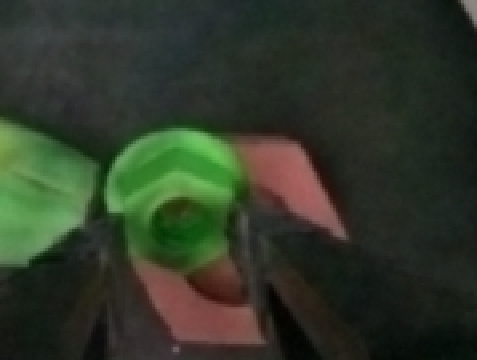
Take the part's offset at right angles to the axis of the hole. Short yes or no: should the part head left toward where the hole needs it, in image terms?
No

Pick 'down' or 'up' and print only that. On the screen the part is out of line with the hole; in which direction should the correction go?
down

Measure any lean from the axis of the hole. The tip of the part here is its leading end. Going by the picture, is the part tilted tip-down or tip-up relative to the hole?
tip-up

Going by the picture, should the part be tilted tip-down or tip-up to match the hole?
tip-down

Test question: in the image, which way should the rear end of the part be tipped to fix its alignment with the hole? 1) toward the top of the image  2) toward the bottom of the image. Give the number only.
1
